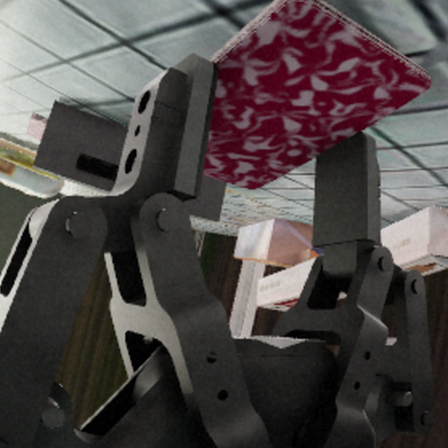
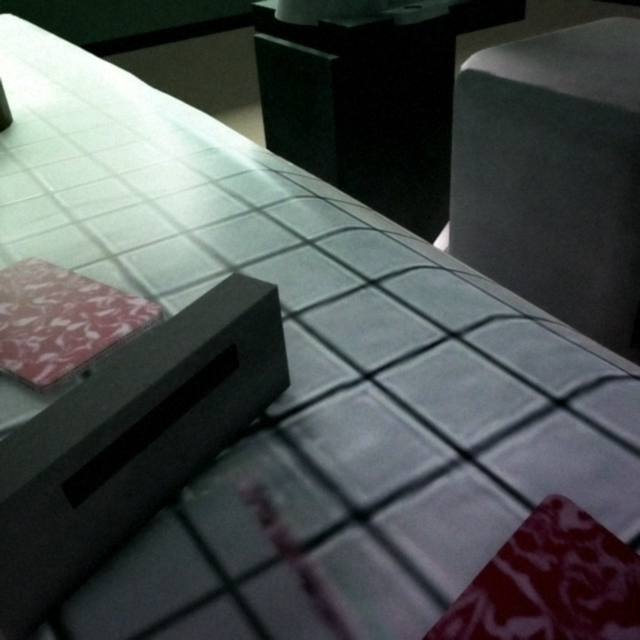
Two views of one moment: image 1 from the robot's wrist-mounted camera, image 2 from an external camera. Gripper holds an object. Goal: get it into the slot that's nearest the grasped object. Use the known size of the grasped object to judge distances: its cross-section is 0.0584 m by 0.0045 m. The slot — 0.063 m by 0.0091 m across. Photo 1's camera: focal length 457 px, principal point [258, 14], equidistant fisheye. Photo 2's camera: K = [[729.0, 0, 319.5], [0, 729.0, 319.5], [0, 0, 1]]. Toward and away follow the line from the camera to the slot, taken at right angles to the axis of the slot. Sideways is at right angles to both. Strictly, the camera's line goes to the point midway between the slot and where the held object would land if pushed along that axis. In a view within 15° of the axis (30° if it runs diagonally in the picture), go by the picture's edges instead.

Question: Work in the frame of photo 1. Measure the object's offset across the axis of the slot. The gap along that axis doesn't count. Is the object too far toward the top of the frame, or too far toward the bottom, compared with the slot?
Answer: Too far toward the bottom

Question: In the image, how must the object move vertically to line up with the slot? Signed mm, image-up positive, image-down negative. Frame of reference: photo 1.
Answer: +1 mm

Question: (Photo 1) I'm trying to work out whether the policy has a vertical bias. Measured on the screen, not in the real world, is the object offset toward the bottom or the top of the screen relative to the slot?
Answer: Bottom

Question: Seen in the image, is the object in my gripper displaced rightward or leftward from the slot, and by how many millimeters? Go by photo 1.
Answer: Rightward, 3 mm

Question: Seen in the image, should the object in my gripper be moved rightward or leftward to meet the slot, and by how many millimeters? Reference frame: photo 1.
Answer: Leftward, 3 mm

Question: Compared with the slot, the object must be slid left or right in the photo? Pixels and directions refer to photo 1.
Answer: Left

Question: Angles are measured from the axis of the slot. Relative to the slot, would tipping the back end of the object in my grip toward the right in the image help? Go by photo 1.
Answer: No

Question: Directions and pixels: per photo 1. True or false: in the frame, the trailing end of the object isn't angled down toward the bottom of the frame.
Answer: True

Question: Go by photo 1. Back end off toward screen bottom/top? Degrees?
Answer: Toward screen top, 16°

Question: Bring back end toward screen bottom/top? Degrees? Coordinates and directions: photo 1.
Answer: Toward screen bottom, 16°
